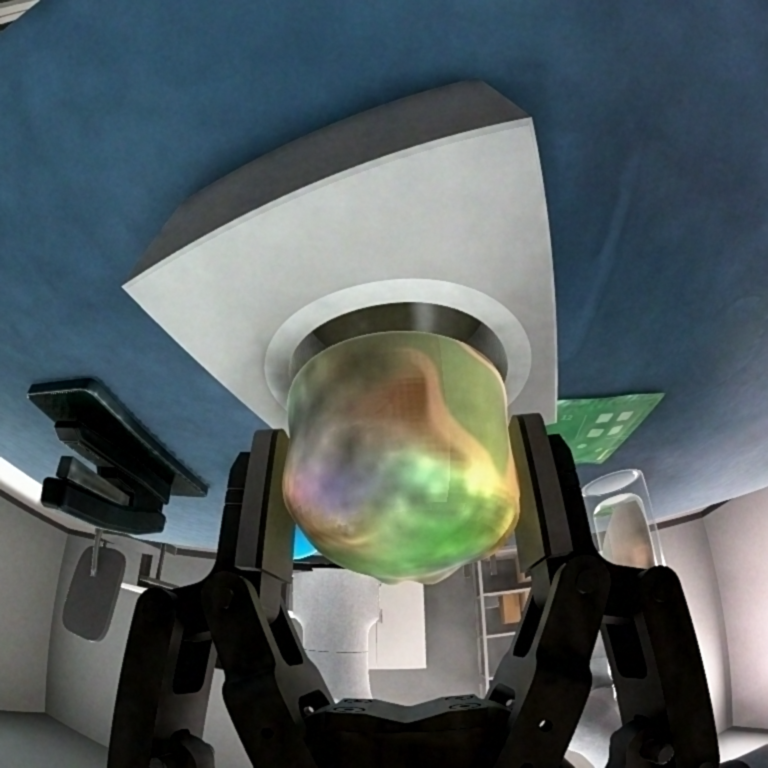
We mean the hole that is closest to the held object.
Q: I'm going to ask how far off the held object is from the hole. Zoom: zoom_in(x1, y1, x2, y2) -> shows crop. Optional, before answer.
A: zoom_in(170, 170, 610, 610)
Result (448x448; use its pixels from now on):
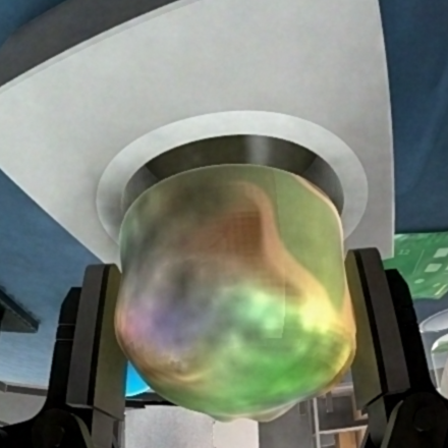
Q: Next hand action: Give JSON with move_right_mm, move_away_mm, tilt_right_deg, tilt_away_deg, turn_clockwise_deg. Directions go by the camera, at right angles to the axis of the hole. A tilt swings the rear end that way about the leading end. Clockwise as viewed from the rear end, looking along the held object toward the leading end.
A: {"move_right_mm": 0.9, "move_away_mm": -4.5, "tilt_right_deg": 0, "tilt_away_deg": 1, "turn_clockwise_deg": 0}
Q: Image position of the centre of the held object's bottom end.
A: (230, 234)
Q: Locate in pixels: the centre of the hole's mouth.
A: (232, 217)
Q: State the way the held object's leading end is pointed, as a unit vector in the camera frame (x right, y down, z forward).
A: [-0.02, -0.79, 0.61]
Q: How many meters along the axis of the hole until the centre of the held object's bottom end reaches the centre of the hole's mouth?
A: 0.0026 m
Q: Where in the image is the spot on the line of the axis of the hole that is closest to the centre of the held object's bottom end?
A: (233, 224)
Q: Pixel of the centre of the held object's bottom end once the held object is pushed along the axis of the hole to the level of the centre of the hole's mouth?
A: (230, 226)
